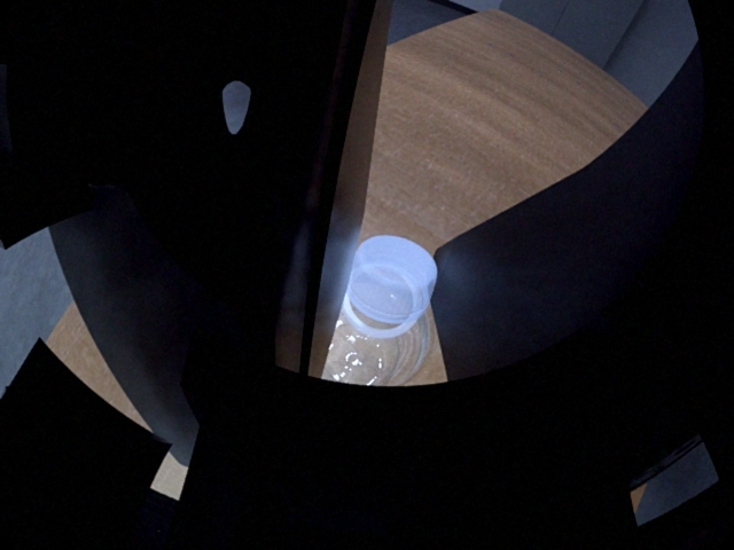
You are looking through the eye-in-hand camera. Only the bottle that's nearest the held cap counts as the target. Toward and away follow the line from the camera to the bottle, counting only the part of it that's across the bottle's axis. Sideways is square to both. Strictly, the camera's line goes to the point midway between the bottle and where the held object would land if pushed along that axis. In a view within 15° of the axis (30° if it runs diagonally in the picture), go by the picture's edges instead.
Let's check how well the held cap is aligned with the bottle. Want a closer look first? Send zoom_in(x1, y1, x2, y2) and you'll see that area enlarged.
zoom_in(320, 230, 480, 390)
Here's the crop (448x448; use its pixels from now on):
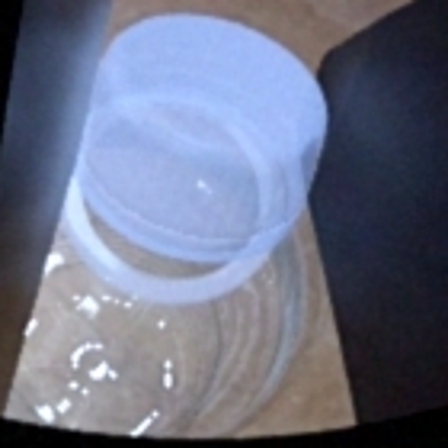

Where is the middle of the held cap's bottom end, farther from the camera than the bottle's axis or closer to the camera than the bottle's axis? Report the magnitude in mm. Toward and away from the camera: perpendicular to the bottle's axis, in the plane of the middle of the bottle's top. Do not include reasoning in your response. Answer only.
Closer, 0.3 mm

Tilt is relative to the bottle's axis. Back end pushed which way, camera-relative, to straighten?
Toward the camera.

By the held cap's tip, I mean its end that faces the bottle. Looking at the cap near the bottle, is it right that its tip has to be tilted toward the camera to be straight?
No

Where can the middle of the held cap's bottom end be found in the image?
[188, 170]

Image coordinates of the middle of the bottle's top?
[174, 187]

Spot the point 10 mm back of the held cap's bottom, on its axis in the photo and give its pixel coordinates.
[210, 105]

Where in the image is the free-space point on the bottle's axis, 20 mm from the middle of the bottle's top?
[202, 124]

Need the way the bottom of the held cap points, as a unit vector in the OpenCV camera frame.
[-0.21, 0.74, 0.64]

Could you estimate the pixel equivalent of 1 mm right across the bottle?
7.9

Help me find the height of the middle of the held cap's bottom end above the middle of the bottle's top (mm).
7.9 mm

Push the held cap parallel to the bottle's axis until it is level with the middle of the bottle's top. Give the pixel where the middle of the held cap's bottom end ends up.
[177, 192]

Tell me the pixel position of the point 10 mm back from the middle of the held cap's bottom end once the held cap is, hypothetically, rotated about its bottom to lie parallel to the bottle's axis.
[203, 137]
